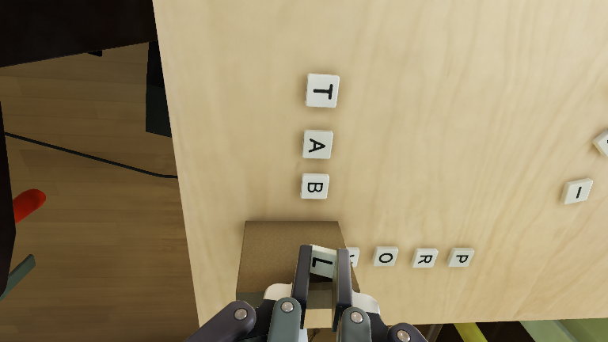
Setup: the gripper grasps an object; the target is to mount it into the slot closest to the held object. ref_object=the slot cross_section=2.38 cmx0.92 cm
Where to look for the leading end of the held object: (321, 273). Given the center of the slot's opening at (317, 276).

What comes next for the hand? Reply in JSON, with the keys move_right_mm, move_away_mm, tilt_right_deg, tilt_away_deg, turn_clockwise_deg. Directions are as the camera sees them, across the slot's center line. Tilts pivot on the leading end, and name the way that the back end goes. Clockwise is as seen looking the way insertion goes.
{"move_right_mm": -1.8, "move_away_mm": -0.1, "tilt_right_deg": 0, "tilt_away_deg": 2, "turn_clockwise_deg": -20}

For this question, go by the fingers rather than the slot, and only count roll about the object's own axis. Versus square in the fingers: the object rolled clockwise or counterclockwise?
clockwise
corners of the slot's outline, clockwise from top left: (297, 270), (335, 269), (338, 281), (298, 282)
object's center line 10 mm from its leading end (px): (322, 261)
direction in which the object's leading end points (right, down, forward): [-0.07, 0.87, 0.48]
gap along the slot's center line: 2.7 mm
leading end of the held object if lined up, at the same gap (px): (318, 272)
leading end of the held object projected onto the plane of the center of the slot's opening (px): (320, 276)
